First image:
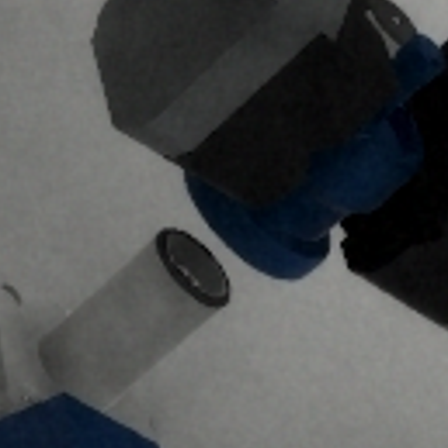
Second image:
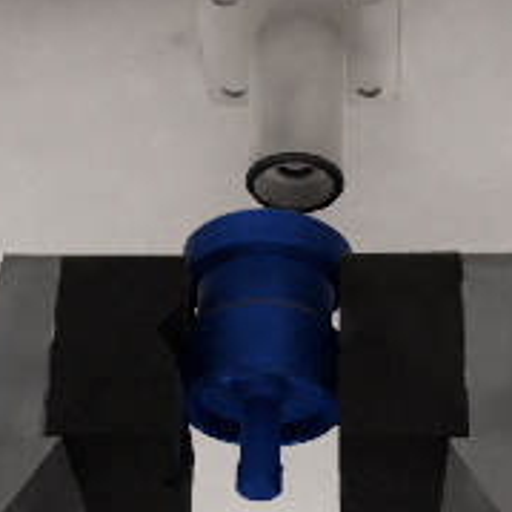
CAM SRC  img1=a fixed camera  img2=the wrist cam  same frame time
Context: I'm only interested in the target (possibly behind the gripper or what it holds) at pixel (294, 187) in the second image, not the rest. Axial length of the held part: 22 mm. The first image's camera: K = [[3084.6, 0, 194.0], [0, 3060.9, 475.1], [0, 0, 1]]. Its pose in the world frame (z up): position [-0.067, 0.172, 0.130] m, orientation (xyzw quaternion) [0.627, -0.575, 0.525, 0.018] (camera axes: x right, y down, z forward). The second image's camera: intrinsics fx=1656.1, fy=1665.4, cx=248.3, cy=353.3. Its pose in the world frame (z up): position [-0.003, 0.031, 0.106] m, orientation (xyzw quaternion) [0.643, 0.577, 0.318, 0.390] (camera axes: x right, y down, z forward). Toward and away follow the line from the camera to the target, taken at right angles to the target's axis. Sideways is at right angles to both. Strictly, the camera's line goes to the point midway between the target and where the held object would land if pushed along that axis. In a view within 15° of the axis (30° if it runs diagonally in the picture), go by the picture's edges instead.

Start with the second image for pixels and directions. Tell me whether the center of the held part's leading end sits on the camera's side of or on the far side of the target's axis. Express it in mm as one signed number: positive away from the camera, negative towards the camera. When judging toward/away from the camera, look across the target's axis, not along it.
4
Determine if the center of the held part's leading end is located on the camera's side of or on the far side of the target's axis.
Far side
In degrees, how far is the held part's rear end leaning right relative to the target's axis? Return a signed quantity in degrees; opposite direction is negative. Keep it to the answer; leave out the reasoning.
0
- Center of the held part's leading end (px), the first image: (243,216)
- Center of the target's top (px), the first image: (196,264)
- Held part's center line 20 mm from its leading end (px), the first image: (411,65)
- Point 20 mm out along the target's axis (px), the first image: (365,114)
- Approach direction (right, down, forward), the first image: [-0.68, 0.58, 0.45]
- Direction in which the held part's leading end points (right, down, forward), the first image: [-0.68, 0.58, 0.46]
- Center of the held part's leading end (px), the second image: (267,254)
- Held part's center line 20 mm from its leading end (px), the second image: (260,467)
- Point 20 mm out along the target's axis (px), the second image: (287,398)
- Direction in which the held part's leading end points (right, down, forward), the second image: [0.03, -0.87, 0.50]
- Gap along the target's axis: 4 mm
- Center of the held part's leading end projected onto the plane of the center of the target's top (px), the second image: (269,213)
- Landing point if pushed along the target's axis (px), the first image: (209,247)
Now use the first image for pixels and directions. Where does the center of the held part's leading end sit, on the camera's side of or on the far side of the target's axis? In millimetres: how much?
Far side, 4 mm
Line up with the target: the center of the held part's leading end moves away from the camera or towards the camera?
Towards
